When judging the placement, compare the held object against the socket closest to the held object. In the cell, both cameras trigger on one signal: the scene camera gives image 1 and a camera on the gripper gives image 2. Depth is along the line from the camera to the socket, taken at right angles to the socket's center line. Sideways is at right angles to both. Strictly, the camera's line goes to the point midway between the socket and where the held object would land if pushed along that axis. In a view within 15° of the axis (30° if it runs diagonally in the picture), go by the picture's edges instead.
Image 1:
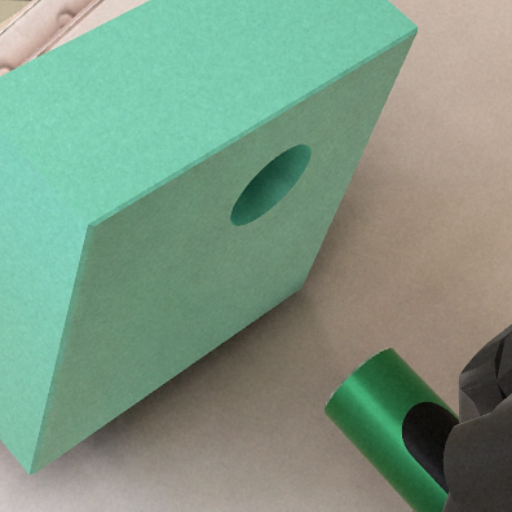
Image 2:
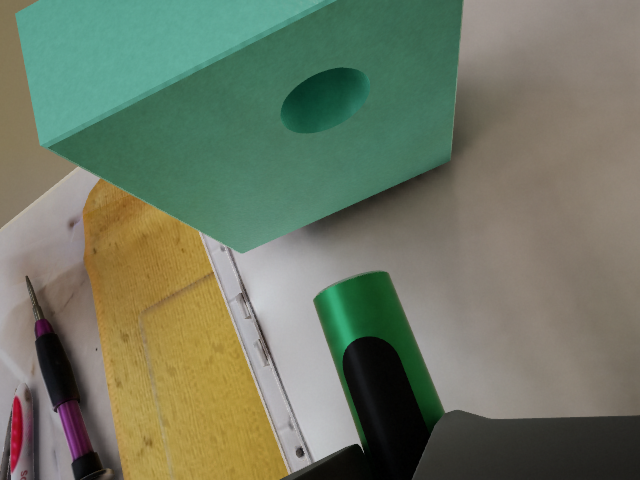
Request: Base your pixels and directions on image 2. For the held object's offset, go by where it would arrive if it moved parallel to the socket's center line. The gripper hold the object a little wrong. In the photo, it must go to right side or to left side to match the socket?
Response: Right side
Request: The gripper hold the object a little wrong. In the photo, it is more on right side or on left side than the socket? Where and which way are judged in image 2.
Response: Left side
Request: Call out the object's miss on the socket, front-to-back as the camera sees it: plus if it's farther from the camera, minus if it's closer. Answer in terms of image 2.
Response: +8.9 mm
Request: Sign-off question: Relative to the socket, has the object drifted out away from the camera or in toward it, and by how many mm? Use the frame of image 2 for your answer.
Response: Out away from the camera, 8.9 mm
